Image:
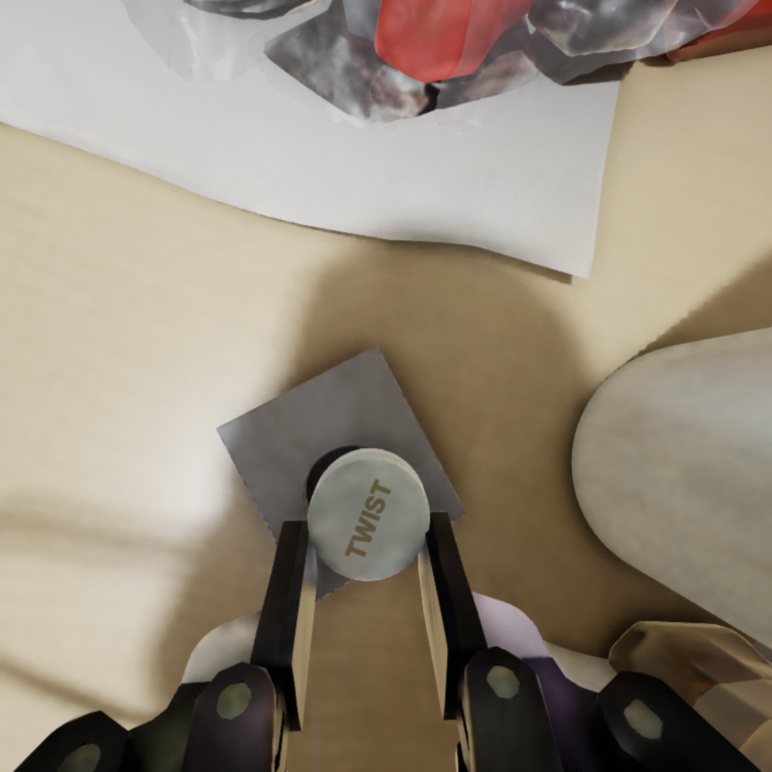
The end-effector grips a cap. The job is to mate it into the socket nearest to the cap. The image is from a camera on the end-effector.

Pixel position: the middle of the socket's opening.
(352, 494)
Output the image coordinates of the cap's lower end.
(369, 502)
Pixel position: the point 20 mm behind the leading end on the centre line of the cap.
(368, 518)
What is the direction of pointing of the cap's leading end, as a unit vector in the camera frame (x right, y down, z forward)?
[-0.03, 0.09, 1.00]
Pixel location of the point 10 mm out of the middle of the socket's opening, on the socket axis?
(352, 501)
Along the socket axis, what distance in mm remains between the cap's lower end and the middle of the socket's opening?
Can't tell exactly from nearly end-on: roughly 7 to 22 mm. A look from the side would help.
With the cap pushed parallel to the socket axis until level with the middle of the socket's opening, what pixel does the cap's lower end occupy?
(367, 490)
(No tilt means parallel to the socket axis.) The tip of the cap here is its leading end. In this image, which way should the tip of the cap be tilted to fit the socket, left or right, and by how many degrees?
Left, 3.4 degrees
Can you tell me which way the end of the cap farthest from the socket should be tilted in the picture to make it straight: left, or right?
Right
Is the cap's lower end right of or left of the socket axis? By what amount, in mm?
right, 5 mm
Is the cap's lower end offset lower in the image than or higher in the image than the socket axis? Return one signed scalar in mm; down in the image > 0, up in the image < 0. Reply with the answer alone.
-1
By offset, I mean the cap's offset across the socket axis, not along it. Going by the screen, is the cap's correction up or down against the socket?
The correction is down on the screen.
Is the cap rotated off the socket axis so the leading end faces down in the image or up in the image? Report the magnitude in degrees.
down, 1.5 degrees
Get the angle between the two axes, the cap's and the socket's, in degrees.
3.7 degrees
